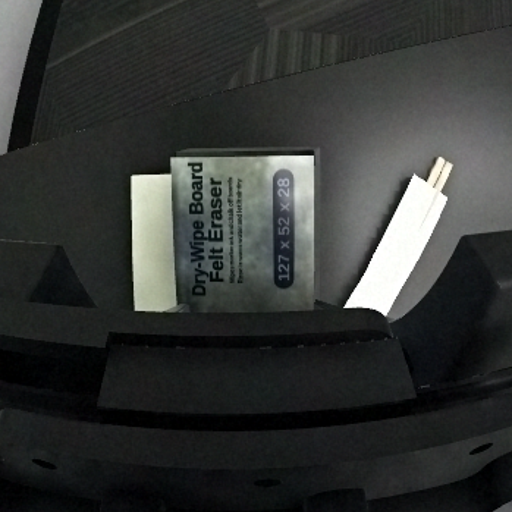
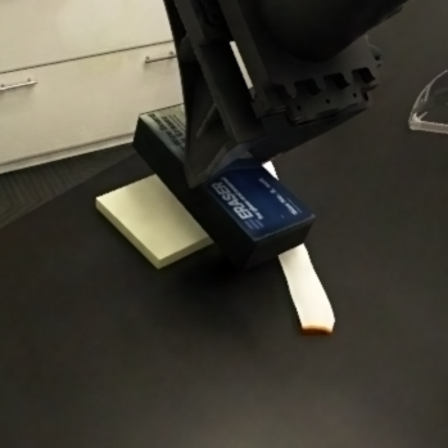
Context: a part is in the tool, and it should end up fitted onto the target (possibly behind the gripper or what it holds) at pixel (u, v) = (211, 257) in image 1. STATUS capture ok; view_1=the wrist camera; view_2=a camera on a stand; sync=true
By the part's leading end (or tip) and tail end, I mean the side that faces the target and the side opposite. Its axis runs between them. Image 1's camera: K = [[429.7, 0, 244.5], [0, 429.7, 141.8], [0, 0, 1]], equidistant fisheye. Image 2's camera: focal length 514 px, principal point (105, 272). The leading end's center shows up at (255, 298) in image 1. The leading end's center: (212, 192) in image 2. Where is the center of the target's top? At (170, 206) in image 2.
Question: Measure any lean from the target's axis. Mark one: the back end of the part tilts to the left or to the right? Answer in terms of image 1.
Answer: right

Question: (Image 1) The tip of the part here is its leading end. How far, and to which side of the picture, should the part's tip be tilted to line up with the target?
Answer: 4° to the right

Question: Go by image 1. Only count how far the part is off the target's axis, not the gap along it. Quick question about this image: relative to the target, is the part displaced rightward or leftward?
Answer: It's displaced rightward.

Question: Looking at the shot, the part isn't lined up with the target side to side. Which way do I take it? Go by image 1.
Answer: Left

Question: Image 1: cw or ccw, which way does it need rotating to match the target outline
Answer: ccw

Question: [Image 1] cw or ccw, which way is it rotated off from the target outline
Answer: cw

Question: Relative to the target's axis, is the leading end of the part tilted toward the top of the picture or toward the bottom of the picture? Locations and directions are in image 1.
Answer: Up

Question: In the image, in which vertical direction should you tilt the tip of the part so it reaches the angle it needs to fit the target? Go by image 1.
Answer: Down

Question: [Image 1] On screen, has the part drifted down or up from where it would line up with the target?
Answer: Down
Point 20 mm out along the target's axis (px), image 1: (201, 260)
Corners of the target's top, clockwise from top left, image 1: (130, 174), (293, 167), (299, 339), (135, 336)
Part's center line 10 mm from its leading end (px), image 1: (255, 307)
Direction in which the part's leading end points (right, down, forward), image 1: [0.04, 0.02, 1.00]
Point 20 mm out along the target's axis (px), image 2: (172, 183)
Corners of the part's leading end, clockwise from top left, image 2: (131, 146), (190, 129), (303, 245), (239, 272)
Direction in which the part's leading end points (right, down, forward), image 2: [-0.11, 0.61, 0.78]
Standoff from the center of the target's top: 13.8 mm
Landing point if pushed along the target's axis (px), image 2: (210, 208)
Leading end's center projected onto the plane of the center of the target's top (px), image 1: (258, 293)

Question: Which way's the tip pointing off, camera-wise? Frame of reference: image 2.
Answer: Away from the camera.
